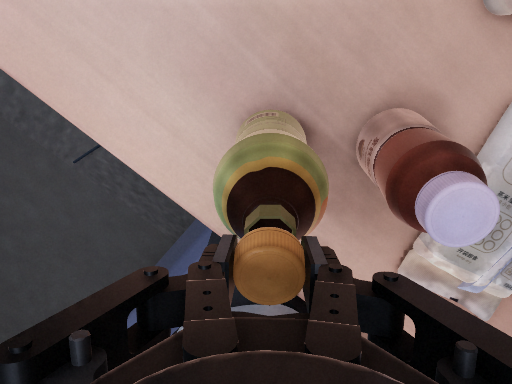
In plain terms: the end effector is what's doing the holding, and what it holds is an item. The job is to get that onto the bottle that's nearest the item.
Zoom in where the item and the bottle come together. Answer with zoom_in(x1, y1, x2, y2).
zoom_in(200, 190, 320, 310)
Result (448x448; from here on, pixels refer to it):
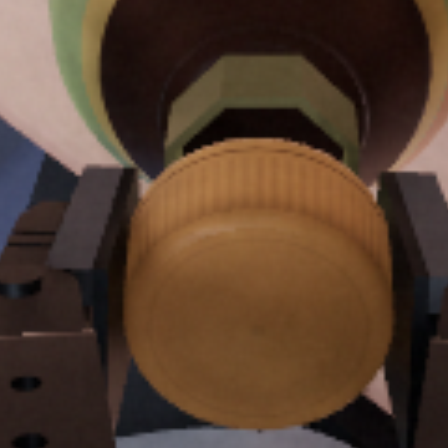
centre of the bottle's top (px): (262, 185)
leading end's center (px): (258, 246)
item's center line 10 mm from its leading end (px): (257, 296)
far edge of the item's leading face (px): (256, 351)
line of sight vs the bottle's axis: 29°
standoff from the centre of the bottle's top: 9.6 mm
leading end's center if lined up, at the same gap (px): (261, 224)
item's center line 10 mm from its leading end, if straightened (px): (257, 292)
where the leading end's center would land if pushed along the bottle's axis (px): (259, 206)
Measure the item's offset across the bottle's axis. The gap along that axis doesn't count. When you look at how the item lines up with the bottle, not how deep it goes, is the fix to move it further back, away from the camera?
No
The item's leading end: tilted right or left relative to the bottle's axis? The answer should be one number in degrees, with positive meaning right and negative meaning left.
0
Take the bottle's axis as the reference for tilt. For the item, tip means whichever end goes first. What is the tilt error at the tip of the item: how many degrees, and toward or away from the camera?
3° toward the camera
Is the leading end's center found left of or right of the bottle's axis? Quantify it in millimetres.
0.4 mm left
